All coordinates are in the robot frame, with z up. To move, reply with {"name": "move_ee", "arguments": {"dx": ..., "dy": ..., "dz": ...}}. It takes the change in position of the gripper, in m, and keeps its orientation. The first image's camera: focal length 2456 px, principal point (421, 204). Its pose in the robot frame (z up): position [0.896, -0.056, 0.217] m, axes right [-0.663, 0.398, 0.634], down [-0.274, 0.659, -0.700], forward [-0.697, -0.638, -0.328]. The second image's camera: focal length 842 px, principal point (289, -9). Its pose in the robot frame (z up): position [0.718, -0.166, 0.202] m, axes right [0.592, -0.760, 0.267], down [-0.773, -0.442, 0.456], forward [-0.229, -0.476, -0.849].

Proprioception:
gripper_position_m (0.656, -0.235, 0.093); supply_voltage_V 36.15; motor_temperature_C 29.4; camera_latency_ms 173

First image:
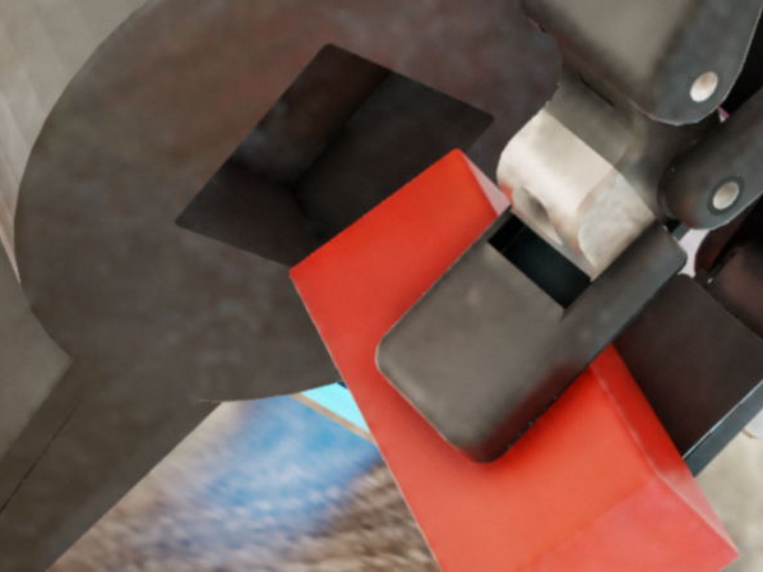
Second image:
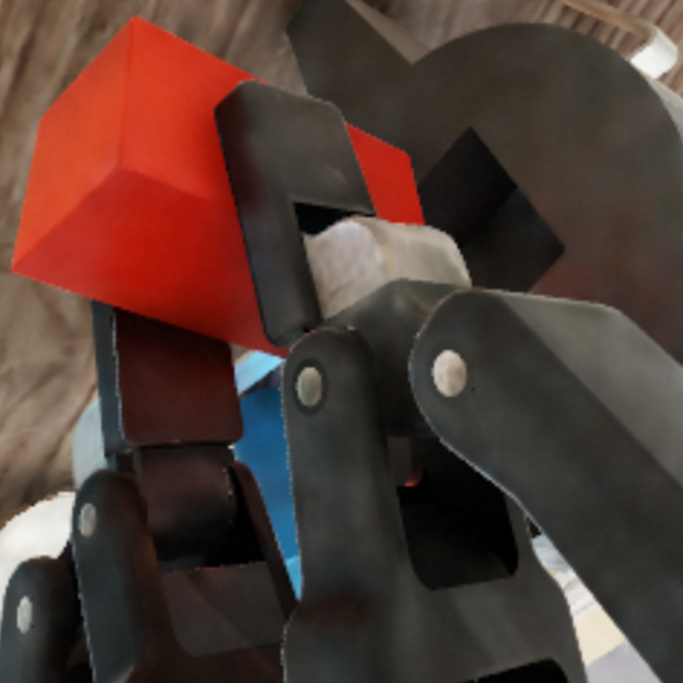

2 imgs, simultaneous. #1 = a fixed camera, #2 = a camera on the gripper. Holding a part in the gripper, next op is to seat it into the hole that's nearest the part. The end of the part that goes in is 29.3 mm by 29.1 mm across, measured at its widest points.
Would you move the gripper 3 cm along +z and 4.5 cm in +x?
{"name": "move_ee", "arguments": {"dx": 0.045, "dy": 0.000, "dz": 0.030}}
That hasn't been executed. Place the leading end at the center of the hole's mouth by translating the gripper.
{"name": "move_ee", "arguments": {"dx": 0.009, "dy": -0.014, "dz": 0.000}}
